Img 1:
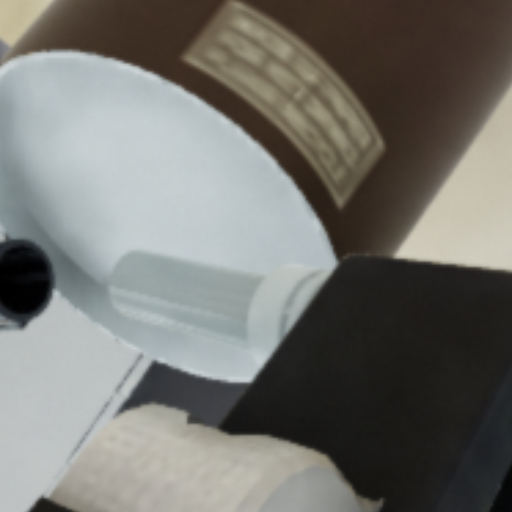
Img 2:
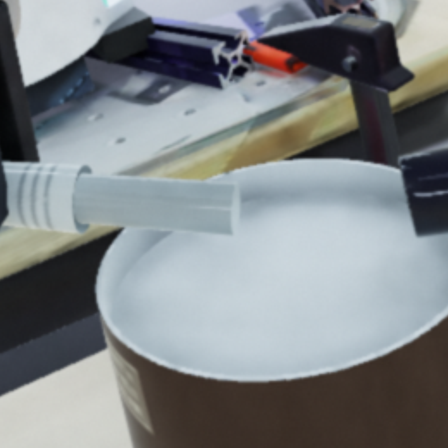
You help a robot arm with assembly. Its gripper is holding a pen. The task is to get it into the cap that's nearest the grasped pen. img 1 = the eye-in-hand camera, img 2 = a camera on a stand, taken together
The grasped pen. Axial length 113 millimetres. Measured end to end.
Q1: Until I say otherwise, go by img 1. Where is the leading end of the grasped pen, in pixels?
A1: (136, 282)
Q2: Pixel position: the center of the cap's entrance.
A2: (22, 280)
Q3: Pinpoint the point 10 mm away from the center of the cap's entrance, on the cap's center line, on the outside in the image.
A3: (64, 275)
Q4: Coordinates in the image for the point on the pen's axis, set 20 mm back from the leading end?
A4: (242, 309)
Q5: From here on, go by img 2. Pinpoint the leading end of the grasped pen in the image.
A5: (235, 209)
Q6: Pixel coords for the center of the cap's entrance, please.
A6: (406, 197)
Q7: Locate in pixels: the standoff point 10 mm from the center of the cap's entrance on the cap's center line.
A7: (337, 207)
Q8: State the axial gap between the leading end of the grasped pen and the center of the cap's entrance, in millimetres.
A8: 25.5 mm
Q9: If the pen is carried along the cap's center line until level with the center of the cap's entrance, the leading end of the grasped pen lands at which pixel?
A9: (403, 182)
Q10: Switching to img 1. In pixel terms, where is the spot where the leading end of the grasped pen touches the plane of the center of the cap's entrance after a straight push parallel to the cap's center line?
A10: (19, 294)
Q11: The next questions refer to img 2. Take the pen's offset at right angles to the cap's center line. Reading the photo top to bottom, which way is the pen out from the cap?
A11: Toward the top
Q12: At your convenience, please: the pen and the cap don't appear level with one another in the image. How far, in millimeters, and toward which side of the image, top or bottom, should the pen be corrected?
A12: Toward the bottom, 2.2 mm
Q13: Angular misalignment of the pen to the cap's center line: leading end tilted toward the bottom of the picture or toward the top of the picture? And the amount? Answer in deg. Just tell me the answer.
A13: Down, 13 degrees
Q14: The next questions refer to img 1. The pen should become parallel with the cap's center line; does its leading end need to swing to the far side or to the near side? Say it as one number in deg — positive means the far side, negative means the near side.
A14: -5
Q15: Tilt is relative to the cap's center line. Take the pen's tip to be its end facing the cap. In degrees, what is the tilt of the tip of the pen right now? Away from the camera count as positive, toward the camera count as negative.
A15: +5°
